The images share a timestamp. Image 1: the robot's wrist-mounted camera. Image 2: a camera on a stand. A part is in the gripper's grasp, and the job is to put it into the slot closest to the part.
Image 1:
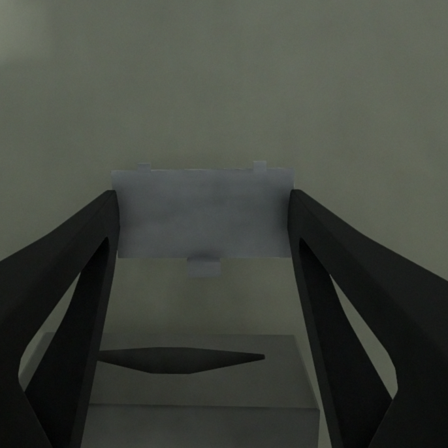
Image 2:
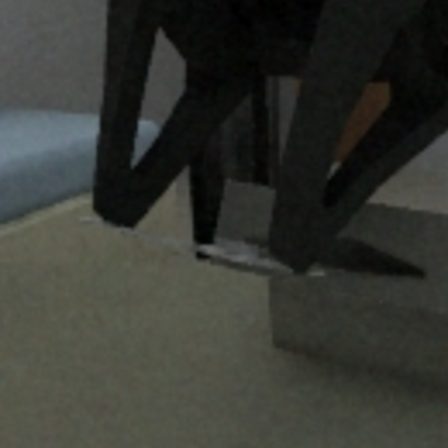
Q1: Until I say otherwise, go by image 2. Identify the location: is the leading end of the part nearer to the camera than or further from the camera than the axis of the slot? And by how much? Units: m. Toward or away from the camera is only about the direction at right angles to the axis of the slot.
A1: Further, 0.0116 m

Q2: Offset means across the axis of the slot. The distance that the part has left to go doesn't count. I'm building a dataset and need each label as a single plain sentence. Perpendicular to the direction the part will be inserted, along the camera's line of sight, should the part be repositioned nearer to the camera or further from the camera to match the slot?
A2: It should be repositioned nearer to the camera.
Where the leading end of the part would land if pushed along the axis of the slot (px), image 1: (205, 347)
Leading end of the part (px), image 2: (242, 252)
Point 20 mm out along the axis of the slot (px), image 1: (169, 308)
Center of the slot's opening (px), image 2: (329, 250)
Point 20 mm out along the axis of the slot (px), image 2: (297, 243)
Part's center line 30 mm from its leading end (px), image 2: (172, 238)
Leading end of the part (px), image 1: (203, 273)
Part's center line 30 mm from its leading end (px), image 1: (201, 189)
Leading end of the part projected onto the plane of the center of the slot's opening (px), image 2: (294, 261)
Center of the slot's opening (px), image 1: (171, 360)
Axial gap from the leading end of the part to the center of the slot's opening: 0.0292 m
